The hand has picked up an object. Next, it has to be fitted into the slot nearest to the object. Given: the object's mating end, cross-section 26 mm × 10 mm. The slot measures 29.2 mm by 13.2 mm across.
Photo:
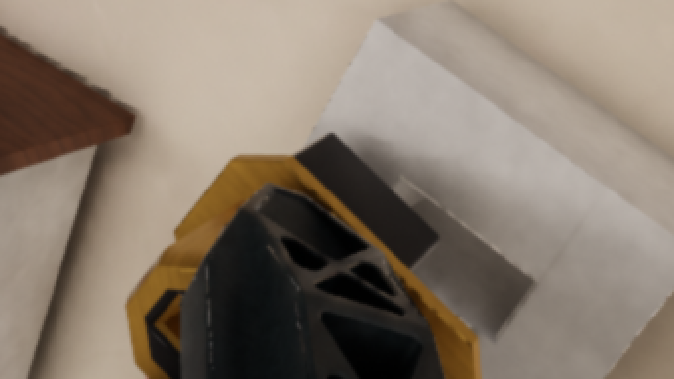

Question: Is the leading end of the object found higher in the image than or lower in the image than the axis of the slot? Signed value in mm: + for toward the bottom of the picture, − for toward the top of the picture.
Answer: -11.3
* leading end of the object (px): (370, 201)
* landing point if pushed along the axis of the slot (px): (394, 188)
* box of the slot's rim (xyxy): [361, 175, 537, 341]
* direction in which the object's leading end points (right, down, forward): [0.41, -0.27, 0.87]
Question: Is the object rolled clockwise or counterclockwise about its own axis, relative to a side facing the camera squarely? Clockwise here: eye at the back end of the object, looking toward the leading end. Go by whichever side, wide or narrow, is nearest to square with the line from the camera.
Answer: counterclockwise
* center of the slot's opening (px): (446, 258)
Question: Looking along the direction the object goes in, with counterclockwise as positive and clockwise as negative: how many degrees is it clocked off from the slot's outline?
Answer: -10°
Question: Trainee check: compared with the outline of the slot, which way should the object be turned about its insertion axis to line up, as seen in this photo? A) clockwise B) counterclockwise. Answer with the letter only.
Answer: B
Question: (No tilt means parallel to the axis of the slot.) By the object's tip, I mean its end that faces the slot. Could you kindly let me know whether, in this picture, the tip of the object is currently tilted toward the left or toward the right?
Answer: The tip is tilted toward the left.
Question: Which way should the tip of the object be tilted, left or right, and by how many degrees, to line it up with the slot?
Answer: Right, 3 degrees
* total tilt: 5 degrees
